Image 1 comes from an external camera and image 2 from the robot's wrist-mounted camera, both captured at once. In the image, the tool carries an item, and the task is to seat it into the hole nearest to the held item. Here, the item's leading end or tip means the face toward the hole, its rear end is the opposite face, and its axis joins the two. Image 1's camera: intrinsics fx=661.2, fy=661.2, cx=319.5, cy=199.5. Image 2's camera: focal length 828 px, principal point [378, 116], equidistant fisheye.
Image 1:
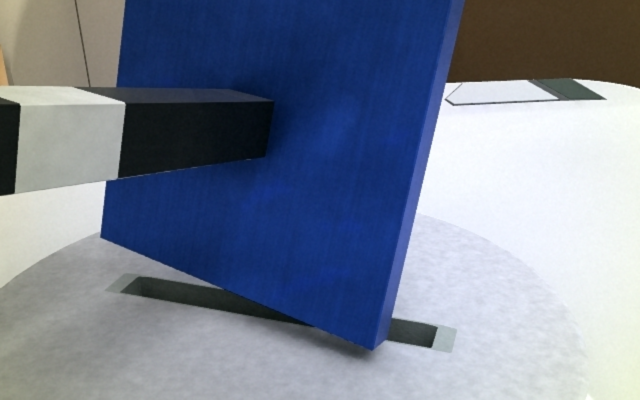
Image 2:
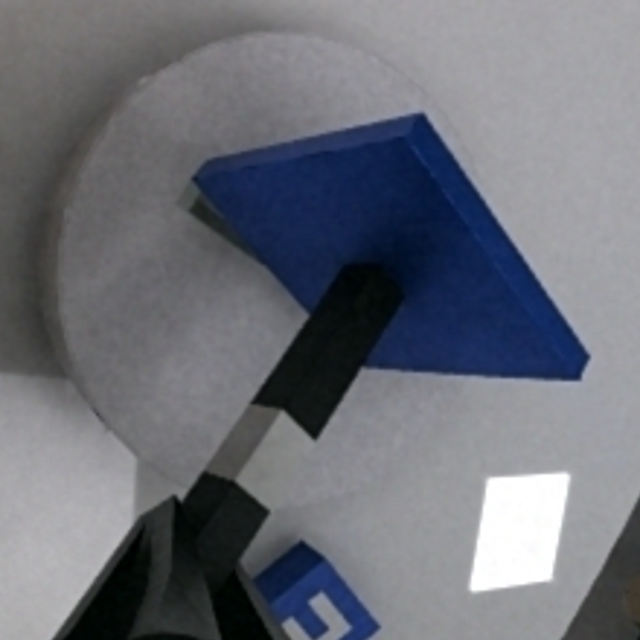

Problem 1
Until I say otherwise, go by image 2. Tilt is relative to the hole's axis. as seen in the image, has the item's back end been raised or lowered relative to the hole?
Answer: it's been raised.
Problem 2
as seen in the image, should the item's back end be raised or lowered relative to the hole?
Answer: it should be lowered.
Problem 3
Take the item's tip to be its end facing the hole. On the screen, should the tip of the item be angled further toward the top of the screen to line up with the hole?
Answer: Yes
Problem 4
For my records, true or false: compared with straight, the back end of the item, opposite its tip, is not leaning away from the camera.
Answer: False
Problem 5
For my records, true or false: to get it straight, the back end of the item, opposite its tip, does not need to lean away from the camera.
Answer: True
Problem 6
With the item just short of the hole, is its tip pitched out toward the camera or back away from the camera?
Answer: Out toward the camera
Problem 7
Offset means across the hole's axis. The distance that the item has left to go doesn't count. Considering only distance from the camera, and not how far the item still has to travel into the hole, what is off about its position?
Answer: It is too close to the camera
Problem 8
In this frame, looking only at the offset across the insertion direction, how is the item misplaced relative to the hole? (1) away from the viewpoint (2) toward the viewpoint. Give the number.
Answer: 2
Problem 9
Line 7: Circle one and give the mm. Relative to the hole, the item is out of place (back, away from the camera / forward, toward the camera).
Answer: Forward, toward the camera, 9.0 mm
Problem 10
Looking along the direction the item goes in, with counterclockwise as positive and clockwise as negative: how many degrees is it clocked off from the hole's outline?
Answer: -11.0°
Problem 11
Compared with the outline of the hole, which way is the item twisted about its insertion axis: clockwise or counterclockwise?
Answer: It's twisted clockwise.
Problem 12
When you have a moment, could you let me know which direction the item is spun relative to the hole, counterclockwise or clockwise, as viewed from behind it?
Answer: Clockwise
